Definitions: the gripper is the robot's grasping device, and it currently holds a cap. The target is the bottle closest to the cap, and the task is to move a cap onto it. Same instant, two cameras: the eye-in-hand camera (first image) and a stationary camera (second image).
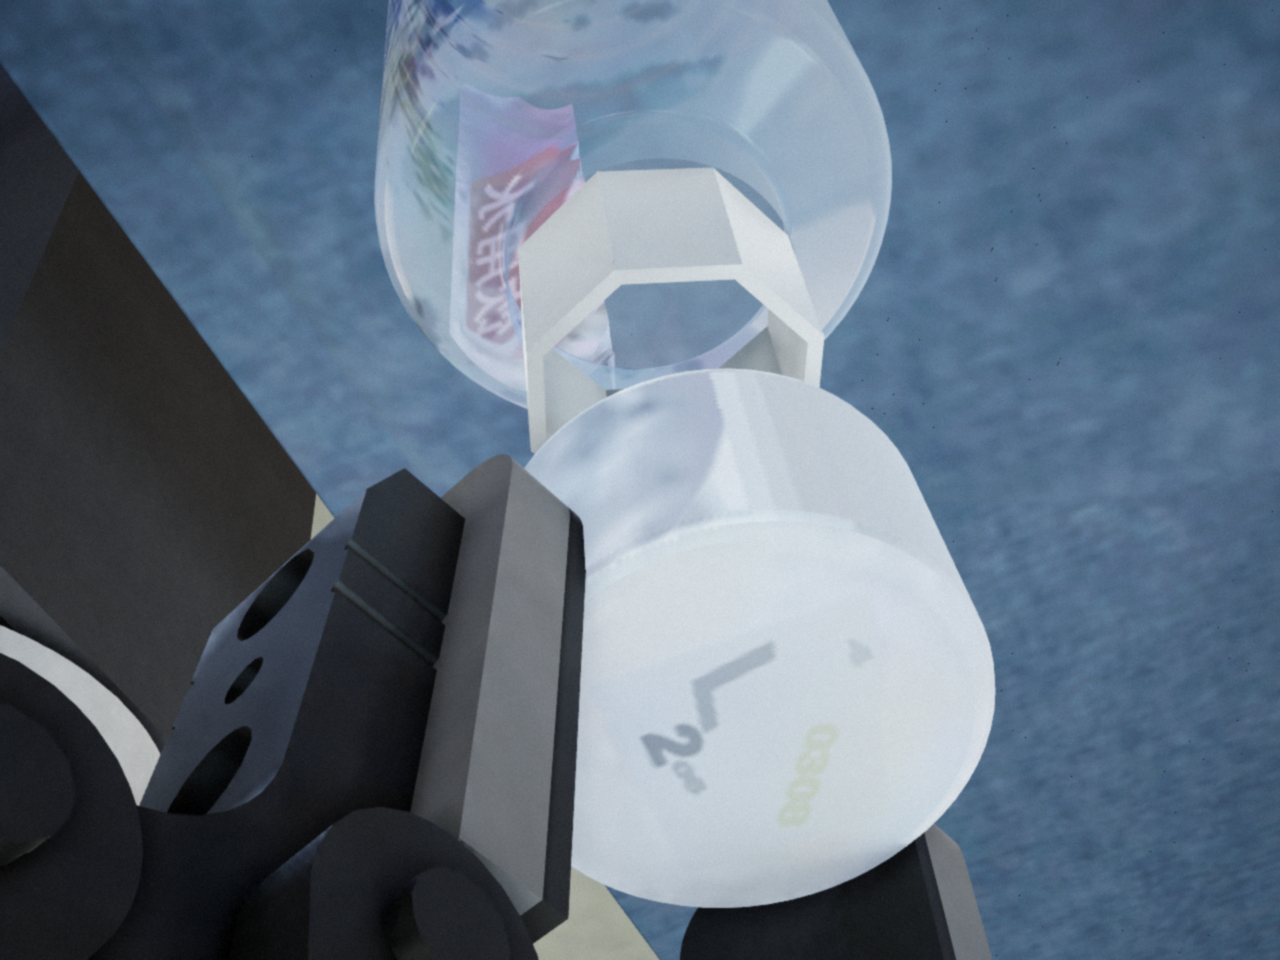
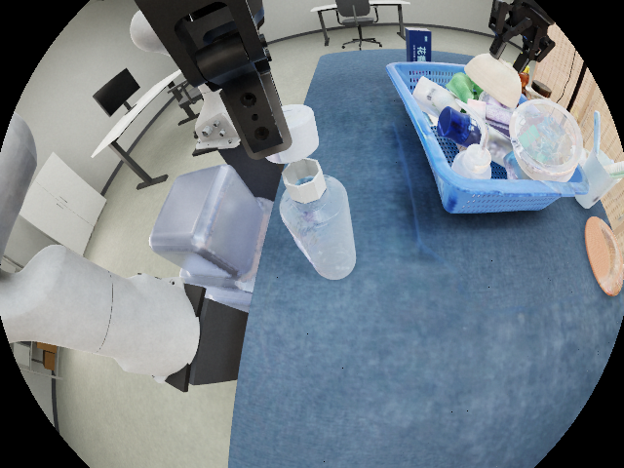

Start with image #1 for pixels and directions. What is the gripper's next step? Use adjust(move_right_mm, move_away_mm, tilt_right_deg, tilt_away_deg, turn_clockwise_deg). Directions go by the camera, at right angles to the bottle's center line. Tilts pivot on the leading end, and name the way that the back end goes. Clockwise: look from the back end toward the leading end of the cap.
adjust(-0.1, 0.3, -1, 7, 0)

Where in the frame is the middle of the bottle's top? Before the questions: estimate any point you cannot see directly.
(676, 397)

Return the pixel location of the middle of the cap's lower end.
(707, 552)

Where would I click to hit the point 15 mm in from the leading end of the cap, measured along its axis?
(736, 676)

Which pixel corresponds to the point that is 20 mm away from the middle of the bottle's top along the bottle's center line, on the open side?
(704, 546)

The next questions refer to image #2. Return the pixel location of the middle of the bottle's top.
(301, 171)

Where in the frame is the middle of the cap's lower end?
(291, 147)

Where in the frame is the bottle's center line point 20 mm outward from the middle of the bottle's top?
(291, 149)

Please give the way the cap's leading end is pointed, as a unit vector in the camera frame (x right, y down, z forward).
[0.18, 0.56, 0.81]

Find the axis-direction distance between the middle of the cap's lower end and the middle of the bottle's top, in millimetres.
21.0 mm

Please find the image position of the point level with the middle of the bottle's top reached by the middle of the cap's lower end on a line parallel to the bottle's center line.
(301, 171)

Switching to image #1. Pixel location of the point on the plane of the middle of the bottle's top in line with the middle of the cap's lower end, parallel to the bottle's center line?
(677, 394)

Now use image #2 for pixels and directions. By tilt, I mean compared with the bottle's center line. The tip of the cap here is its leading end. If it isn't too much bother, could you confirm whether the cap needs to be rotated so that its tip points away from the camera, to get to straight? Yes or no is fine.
Yes
